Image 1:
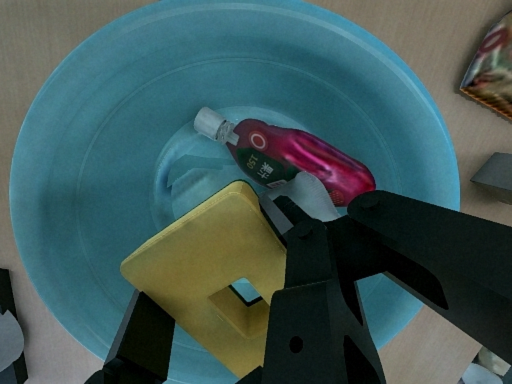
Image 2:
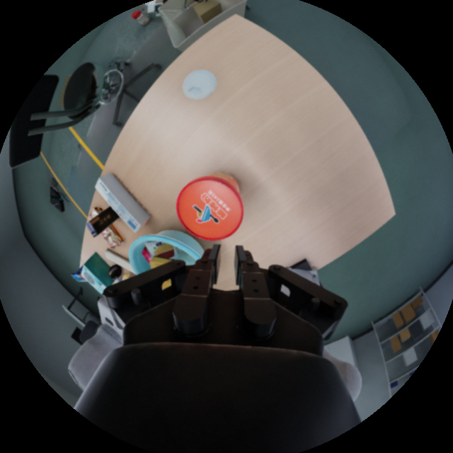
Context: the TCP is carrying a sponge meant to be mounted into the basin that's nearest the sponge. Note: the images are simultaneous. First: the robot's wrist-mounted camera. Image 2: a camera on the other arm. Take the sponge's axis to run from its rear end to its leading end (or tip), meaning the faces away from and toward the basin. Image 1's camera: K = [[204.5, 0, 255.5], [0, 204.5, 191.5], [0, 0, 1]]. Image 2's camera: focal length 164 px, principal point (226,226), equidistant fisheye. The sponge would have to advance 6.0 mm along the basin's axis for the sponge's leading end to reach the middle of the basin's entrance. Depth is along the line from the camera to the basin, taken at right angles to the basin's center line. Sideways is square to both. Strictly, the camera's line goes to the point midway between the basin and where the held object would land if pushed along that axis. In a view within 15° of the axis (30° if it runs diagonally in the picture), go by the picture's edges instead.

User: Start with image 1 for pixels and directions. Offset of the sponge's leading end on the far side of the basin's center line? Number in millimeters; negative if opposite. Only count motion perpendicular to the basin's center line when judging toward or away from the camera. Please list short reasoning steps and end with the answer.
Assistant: Image 1: leading end at (245,273), basin at (242,251)
Image 2: leading end at (168,271), basin at (168,272)
Let g be the gap along the axis, d the offset away from image 1's camera, and s the offset to the right in image 1
s ≈ 2.2 mm
In image 1 it looks 12.2 mm out along the axis: 0.56 g + 0.83 d - 0.01 s = 12.2
In image 2 it looks -1.4 mm out along the axis: 0.82 g - 0.57 d - 0.08 s = -1.4
Solving: g = 6.0 mm, d = 10.7 mm
Answer: 10.7
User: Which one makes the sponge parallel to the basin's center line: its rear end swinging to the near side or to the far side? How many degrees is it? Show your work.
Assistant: Leading end at (245,273)
20 mm back along its center line: (245,301)
If it were straight, that would be at (245,301)
The difference has a component of 0.4 px to the far side
At about 1.59 px/mm, that's 0.4 / 1.59 = 0.3 mm
Its rear end leans asin(0.3 / 20) = 1° that way, so its leading end points to the near side
Answer: Near side, 1°
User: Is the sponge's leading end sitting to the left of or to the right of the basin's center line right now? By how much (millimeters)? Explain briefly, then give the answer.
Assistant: Leading end at (245,273), basin at (242,251)
Gap along the axis ≈ 6.0 mm
Pushed straight in, it lands at (245,266)
Its miss has a component of 3.6 px right
Scale that way ≈ 1.64 px/mm
Offset = 3.6 / 1.64 = 2.2 mm
Answer: Right, 2.2 mm
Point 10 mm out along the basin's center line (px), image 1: (242,262)
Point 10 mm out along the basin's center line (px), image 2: (166,275)
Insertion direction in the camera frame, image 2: [0.14, -0.51, 0.85]
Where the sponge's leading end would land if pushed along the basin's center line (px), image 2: (169,270)
